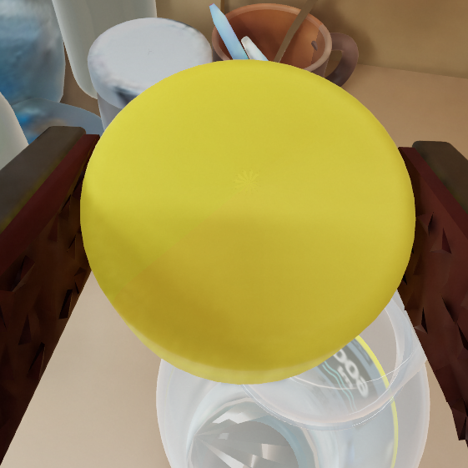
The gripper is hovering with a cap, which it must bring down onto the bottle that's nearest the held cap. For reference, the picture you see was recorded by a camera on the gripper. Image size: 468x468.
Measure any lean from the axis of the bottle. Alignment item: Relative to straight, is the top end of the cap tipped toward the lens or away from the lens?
The top end is tipped 11° toward the lens.
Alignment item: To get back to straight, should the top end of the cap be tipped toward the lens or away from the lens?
The top end should be tipped 11° away from the lens.
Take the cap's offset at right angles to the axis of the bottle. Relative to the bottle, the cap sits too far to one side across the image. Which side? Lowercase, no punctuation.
left
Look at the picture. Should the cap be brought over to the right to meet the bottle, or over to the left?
right
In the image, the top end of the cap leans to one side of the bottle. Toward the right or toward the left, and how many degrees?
Toward the right, 3°
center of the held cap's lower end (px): x=242, y=235
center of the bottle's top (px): x=330, y=288
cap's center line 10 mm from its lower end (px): x=246, y=208
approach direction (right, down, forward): [-0.03, 0.62, 0.78]
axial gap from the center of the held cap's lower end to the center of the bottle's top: 17 mm
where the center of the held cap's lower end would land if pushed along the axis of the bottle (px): x=238, y=286
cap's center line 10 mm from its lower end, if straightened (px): x=246, y=194
